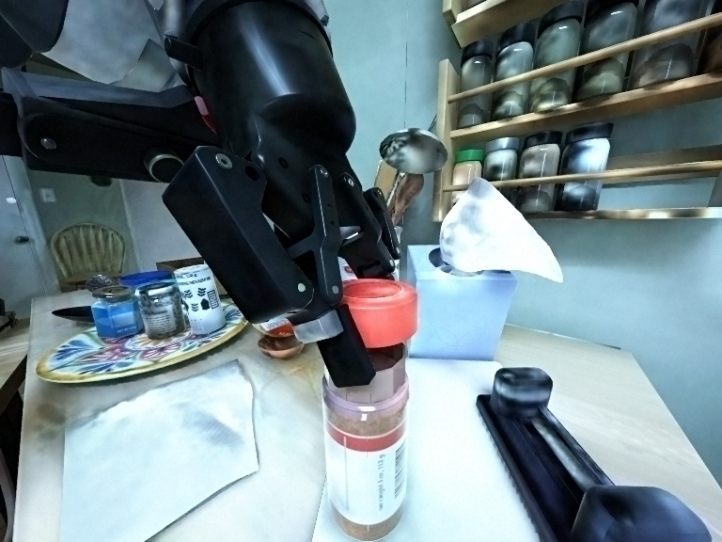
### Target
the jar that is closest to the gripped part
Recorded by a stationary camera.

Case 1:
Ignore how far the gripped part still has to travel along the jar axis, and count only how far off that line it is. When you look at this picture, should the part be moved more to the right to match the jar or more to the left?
left

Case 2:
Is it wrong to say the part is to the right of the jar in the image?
No

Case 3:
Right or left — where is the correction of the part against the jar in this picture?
Left
